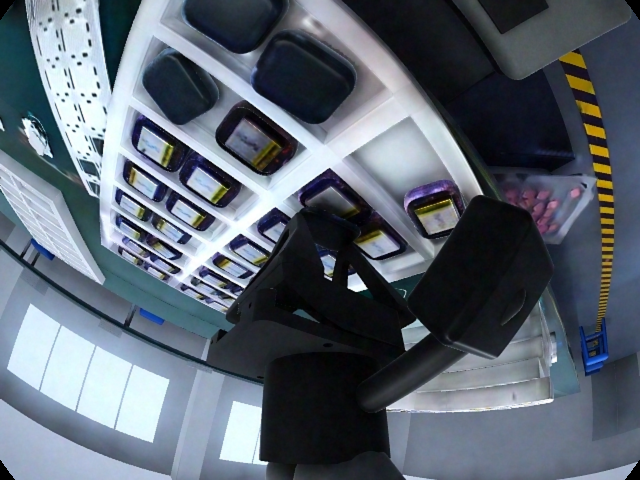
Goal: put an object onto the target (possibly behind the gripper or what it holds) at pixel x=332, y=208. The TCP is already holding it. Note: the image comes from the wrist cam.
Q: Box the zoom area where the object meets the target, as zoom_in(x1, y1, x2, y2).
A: zoom_in(260, 160, 390, 290)
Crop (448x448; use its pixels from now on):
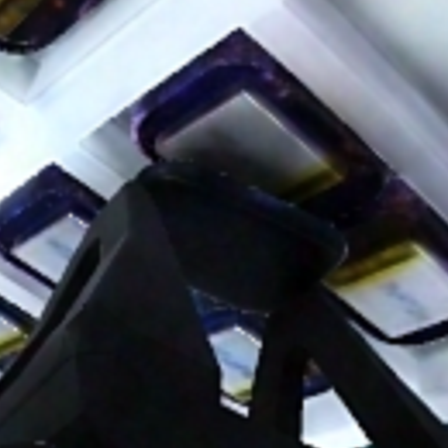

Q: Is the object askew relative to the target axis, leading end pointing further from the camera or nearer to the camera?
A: Nearer

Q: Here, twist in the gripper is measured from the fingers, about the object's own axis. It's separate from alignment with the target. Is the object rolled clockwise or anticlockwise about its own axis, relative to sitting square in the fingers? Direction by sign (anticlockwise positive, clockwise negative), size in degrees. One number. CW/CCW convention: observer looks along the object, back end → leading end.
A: 11

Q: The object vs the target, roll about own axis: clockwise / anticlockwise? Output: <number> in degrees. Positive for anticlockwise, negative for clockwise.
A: 18

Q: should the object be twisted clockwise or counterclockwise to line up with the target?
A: clockwise

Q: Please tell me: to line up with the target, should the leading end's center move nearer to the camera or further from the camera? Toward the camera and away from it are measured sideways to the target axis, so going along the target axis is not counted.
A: Nearer

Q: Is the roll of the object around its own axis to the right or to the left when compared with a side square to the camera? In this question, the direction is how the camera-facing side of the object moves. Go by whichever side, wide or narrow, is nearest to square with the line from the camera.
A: Right

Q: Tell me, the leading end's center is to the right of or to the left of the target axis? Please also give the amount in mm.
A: 2.1 mm left

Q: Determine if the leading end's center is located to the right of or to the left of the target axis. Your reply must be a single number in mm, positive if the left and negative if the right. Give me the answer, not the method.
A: 2.1

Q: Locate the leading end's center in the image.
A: (222, 239)

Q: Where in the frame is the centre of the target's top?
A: (248, 166)

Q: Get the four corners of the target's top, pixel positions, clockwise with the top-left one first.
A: (149, 152), (244, 91), (349, 181), (252, 230)

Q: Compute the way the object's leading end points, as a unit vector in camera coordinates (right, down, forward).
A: [0.18, -0.82, 0.55]

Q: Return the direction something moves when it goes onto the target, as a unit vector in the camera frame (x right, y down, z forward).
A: [0.18, -0.80, 0.58]

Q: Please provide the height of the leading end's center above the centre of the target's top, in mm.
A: 4.5

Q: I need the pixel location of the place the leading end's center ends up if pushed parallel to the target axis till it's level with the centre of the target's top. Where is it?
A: (226, 223)
